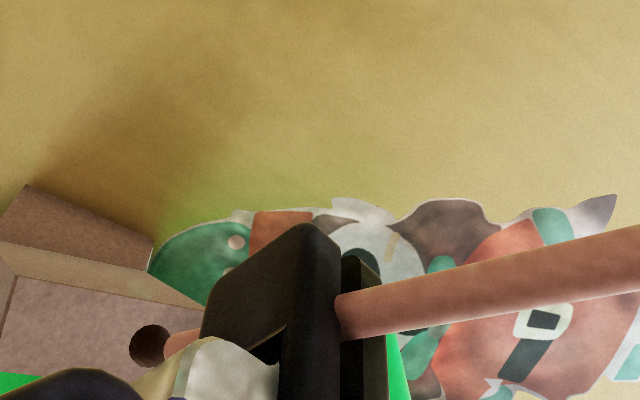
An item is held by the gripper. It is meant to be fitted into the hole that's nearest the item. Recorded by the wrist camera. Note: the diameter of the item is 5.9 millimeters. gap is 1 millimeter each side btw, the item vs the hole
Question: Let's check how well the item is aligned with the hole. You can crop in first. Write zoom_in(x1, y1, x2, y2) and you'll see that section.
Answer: zoom_in(100, 290, 210, 400)
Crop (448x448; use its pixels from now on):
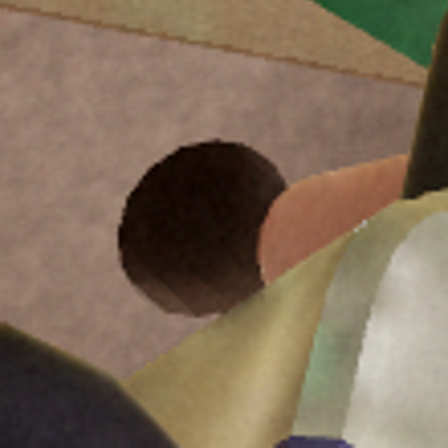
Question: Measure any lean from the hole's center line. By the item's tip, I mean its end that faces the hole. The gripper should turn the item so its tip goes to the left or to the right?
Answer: So the tip goes to the right.
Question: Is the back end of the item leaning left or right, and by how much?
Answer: Right, 15°
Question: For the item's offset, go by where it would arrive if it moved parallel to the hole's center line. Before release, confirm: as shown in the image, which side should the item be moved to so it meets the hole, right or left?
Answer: Left
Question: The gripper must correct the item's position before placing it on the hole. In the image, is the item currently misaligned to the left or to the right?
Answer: To the right
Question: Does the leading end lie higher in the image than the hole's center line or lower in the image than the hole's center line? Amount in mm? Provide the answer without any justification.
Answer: 1.8 mm higher
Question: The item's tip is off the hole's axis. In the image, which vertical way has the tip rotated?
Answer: Down
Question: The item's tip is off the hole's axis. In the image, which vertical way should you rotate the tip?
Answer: Up
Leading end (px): (302, 253)
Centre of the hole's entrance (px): (206, 228)
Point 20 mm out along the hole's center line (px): (368, 369)
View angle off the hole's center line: 24°
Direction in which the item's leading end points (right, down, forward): [-0.69, 0.26, 0.67]
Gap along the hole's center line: 10.9 mm
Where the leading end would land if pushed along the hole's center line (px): (219, 185)
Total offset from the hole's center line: 1.9 mm
